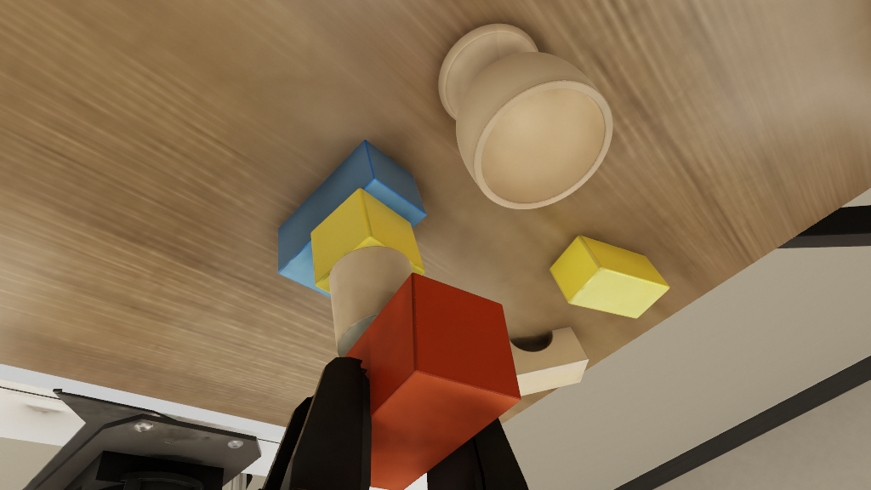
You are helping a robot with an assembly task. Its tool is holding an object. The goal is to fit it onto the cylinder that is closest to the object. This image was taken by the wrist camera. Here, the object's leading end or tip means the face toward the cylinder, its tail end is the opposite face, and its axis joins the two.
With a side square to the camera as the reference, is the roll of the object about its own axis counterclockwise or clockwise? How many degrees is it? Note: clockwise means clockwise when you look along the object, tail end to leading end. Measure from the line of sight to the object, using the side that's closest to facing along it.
29° clockwise
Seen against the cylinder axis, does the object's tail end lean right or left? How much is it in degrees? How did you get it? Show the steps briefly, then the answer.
Leading end at (405, 348)
20 mm back along its center line: (406, 409)
If it were straight, that would be at (418, 408)
The difference has a component of 12.3 px left
At about 3.7 px/mm, that's 12.3 / 3.7 = 3.3 mm
Its tail end leans asin(3.3 / 20) = 9° that way, so its leading end points right
=> 9° left
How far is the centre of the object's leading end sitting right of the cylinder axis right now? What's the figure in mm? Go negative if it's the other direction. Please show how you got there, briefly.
Leading end at (405, 348), cylinder at (384, 343)
Gap along the axis ≈ 6.4 mm
Pushed straight on, it lands at (401, 331)
Its miss has a component of 18.9 px right
Scale that way ≈ 3.21 px/mm
Offset = 18.9 / 3.21 = 5.9 mm
=> +5.9
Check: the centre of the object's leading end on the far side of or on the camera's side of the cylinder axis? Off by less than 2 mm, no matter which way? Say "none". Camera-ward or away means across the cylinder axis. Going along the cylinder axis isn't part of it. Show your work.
Leading end at (405, 348), cylinder at (384, 343)
Gap along the axis ≈ 6.4 mm
Pushed straight on, it lands at (401, 331)
Its miss has a component of 7.8 px towards the camera
Scale that way ≈ 1.9 px/mm
Offset = 7.8 / 1.9 = 4.1 mm
=> Camera's side
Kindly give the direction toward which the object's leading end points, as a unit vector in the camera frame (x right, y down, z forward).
[-0.07, -0.68, 0.73]
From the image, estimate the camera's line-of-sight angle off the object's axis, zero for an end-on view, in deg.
55
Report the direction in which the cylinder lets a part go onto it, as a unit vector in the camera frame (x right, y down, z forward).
[-0.23, -0.66, 0.71]
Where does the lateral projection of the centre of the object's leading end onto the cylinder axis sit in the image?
(387, 360)
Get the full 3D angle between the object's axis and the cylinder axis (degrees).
10
